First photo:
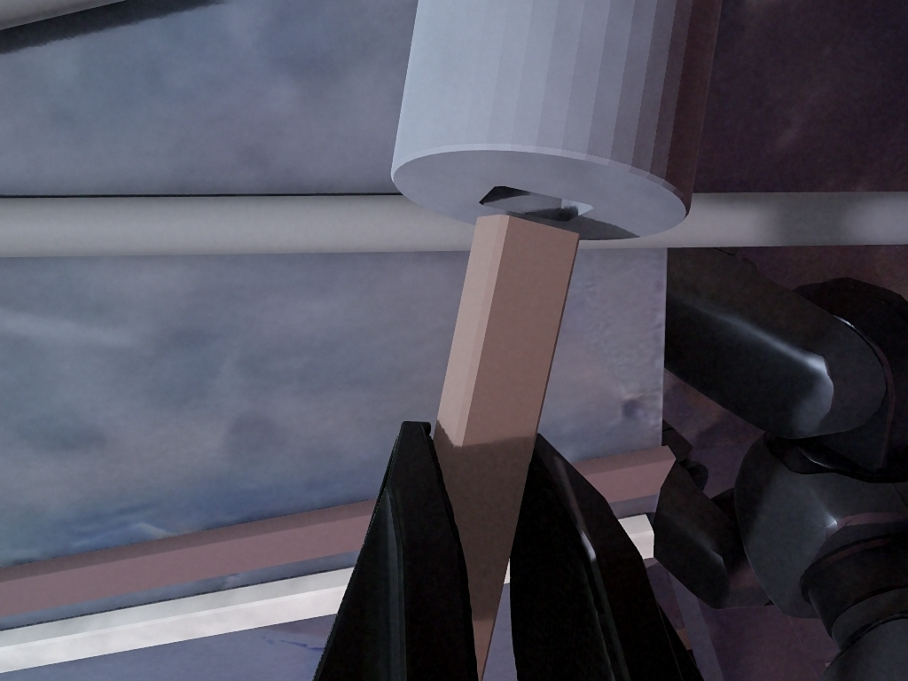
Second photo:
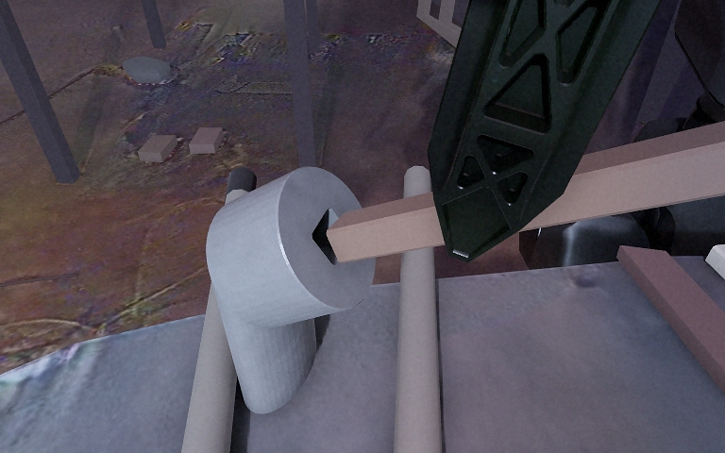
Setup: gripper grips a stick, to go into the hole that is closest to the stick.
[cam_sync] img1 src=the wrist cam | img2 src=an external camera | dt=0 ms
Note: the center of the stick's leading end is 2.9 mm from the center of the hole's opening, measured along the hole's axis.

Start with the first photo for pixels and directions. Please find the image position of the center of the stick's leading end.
x=528, y=225
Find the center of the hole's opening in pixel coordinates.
x=533, y=205
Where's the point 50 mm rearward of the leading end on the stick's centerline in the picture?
x=465, y=522
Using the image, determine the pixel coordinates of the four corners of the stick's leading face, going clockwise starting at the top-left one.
x=475, y=217, x=503, y=214, x=584, y=234, x=548, y=235
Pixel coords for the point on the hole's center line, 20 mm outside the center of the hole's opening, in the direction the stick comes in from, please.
x=513, y=332
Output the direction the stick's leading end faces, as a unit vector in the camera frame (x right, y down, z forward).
[0.20, -0.98, -0.10]
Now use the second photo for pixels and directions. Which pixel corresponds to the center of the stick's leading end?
x=342, y=237
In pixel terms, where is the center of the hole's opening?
x=332, y=235
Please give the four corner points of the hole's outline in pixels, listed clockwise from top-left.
x=329, y=205, x=351, y=235, x=334, y=267, x=310, y=236
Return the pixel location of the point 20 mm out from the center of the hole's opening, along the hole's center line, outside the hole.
x=386, y=216
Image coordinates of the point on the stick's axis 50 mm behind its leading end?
x=508, y=202
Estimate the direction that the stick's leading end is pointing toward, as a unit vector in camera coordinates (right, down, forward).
[-0.84, 0.18, 0.51]
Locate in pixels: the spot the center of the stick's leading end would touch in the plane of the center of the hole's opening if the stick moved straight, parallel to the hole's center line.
x=335, y=240
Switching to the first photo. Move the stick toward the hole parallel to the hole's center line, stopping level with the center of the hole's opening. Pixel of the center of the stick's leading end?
x=530, y=207
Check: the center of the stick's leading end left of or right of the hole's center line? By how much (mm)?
left, 0.4 mm
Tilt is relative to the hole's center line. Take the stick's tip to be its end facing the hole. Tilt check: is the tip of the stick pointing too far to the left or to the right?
right
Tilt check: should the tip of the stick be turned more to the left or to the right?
left
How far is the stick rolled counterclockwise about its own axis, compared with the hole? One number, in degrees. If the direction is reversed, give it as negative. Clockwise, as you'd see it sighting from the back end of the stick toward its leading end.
-10.6
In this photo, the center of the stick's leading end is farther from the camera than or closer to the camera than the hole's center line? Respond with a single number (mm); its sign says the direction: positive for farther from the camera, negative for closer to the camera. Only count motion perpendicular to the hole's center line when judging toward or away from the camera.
1.8
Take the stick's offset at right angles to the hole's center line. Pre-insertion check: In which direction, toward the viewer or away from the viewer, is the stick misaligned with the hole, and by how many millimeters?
Away from the viewer, 1.8 mm
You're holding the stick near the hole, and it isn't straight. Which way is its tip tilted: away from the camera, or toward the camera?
toward
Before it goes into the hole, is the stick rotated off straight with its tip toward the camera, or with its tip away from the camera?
It's rotated with its tip toward the camera.
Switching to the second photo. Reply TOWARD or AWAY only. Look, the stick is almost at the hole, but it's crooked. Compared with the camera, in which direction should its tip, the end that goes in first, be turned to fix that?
AWAY
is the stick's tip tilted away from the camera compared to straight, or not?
no
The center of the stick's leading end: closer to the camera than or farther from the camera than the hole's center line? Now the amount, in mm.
farther, 1.0 mm
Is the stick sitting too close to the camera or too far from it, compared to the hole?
Too far
